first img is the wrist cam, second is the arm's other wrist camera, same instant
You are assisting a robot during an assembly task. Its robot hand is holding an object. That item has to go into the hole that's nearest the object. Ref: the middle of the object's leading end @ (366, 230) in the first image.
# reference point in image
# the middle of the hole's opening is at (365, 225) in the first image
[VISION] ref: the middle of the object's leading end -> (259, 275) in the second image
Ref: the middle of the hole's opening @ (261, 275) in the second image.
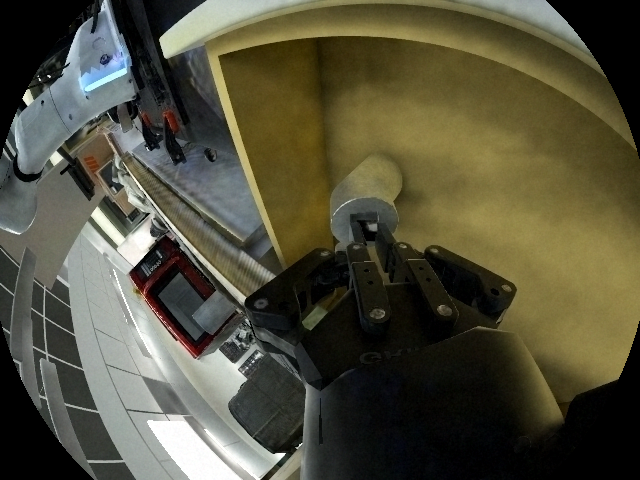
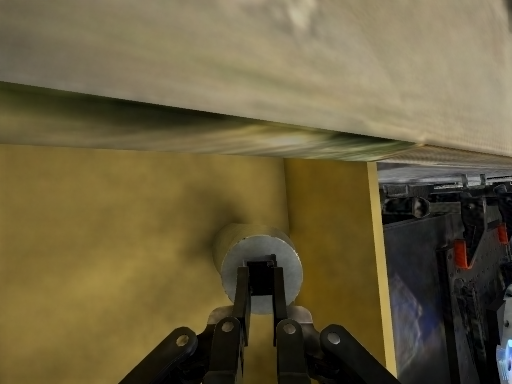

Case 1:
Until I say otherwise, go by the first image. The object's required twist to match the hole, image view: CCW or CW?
CCW
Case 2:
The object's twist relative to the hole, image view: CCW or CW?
CW
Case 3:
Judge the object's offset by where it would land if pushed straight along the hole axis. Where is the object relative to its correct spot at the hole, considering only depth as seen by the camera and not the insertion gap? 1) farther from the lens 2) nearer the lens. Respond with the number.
1
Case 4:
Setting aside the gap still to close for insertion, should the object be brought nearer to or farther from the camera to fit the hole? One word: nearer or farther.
nearer
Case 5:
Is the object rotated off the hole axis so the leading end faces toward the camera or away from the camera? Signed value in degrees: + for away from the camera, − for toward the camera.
4
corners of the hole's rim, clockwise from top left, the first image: (349, 214), (379, 211), (378, 235), (352, 238)
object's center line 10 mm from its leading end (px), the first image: (368, 238)
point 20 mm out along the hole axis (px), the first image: (368, 243)
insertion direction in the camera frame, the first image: [0.02, -0.72, 0.69]
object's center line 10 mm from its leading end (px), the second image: (259, 283)
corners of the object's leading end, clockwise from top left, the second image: (246, 260), (273, 260), (273, 290), (246, 291)
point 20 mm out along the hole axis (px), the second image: (261, 289)
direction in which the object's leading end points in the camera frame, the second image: [0.01, -0.14, 0.99]
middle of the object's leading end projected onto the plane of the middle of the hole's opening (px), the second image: (260, 273)
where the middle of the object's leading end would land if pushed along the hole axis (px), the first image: (366, 226)
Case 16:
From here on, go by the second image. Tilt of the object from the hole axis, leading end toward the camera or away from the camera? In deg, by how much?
toward, 4 degrees
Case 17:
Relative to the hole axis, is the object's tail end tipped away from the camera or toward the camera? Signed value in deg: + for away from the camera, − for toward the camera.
4
